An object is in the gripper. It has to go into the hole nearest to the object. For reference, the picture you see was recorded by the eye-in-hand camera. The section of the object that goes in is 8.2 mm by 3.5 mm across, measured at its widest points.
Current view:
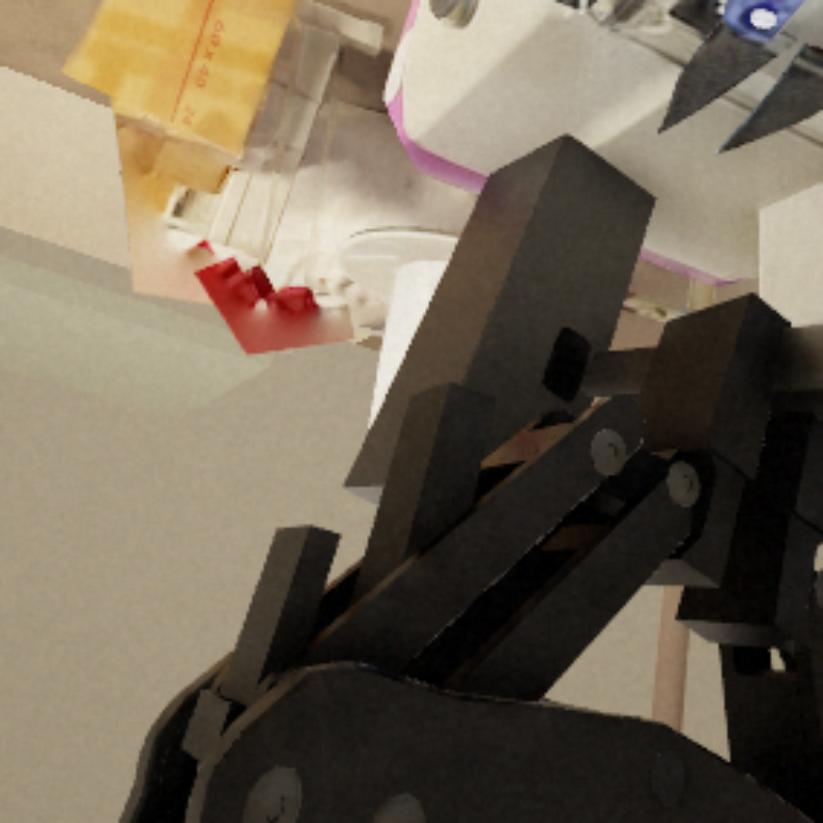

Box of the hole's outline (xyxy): [539, 322, 593, 406]
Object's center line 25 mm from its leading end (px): x=668, y=373
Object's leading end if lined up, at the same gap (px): x=595, y=357
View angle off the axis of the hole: 35.8°
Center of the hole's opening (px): x=567, y=363

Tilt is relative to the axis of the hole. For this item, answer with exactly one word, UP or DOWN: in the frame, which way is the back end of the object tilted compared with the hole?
DOWN

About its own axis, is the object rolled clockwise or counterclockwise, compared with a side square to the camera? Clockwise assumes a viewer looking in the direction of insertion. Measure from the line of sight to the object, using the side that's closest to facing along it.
Clockwise
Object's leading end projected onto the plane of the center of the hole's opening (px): x=563, y=379

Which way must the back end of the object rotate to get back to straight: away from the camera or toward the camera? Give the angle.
Away from the camera, 9.2°

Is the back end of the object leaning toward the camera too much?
Yes
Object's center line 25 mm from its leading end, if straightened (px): x=685, y=356
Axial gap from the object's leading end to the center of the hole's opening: 9.0 mm

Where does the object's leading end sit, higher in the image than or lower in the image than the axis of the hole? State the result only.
Lower

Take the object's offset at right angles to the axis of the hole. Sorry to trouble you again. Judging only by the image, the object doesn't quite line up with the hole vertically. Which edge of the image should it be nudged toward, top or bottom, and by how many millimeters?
Top, 2.6 mm

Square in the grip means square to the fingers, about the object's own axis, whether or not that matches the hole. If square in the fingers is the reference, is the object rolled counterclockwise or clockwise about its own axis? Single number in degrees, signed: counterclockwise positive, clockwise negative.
+3.2
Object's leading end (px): x=592, y=374

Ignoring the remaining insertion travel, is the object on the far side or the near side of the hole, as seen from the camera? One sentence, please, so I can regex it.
It is on the near side.

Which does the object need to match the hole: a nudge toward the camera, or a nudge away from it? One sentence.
It needs a nudge away from the camera.
